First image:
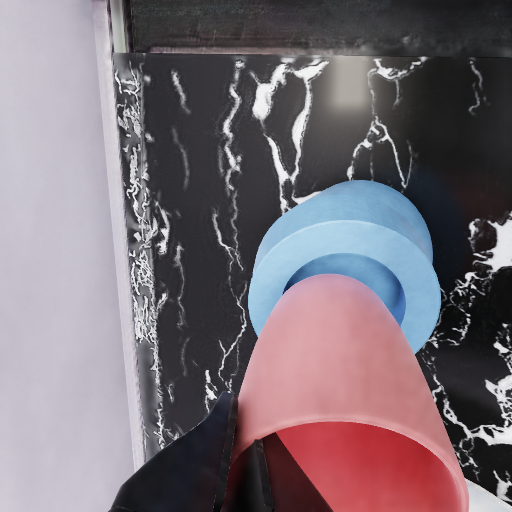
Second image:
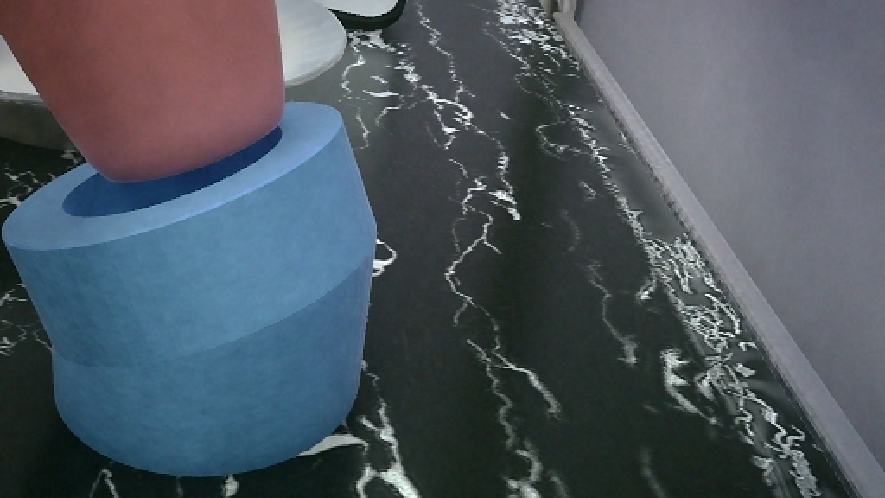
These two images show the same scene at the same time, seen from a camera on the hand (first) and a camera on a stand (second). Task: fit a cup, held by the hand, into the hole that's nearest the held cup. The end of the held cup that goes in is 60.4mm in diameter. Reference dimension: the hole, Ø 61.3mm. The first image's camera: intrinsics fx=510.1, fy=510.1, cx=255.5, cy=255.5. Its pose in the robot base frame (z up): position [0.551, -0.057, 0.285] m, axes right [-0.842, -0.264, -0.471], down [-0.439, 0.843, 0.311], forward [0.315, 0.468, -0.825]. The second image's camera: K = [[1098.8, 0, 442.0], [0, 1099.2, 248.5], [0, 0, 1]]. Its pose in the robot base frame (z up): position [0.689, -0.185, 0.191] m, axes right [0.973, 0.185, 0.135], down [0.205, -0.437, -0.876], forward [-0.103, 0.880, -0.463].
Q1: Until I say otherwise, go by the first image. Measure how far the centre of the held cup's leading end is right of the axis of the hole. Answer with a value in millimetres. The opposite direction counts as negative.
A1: -7
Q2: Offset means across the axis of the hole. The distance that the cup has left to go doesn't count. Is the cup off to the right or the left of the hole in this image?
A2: The left
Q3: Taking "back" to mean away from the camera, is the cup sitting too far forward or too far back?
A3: too far back
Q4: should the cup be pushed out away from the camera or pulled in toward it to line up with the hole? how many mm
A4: pulled in toward the camera, 3 mm
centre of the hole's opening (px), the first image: (342, 307)
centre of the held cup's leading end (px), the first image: (328, 316)
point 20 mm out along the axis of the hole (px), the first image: (344, 331)
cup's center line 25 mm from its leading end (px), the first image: (330, 347)
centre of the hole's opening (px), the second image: (173, 166)
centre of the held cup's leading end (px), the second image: (195, 147)
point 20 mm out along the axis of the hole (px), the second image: (146, 96)
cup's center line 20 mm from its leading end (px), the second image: (169, 77)
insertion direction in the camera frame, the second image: [0.26, 0.88, 0.38]
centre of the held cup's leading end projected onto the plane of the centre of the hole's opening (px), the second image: (198, 155)
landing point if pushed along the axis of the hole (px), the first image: (328, 313)
